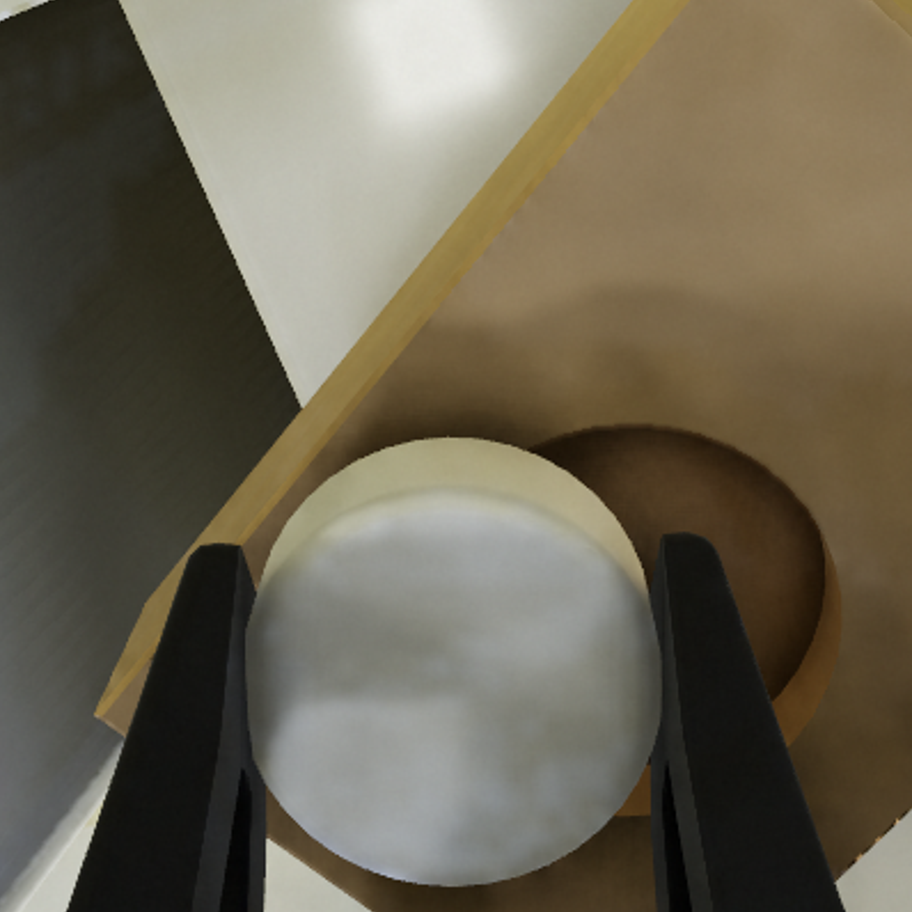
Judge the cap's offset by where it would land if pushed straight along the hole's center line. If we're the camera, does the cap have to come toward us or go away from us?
away from us

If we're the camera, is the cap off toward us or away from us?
toward us

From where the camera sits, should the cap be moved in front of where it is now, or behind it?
behind

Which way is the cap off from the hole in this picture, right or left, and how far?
Left, 13.6 mm

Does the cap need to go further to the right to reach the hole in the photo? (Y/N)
Y

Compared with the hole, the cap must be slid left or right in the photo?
Right

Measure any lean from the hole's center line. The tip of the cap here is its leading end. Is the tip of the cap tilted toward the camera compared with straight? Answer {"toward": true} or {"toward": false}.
{"toward": false}
